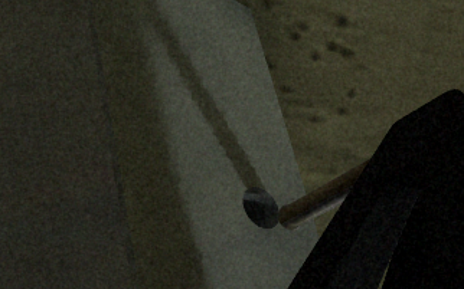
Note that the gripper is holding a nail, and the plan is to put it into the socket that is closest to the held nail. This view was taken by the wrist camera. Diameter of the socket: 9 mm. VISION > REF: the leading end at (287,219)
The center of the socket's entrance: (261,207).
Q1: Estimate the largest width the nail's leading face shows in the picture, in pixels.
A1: 27

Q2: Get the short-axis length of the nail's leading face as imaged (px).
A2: 23

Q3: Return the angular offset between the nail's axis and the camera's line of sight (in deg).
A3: 40

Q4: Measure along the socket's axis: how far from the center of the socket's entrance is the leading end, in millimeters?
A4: 3.1 mm

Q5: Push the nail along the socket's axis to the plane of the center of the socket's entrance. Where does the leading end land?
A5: (275,225)

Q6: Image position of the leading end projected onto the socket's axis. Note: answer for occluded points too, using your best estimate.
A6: (273,200)

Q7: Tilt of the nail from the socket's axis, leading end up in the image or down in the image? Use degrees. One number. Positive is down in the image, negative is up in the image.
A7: 0

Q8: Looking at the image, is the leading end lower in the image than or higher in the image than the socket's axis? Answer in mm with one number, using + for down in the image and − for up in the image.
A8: 4.4

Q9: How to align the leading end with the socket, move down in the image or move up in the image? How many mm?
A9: 4.4 mm up

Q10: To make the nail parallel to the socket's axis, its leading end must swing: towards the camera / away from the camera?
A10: towards

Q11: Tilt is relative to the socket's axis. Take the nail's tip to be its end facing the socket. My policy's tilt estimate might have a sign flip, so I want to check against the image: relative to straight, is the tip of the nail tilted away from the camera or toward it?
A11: The tip is tilted away from the camera.
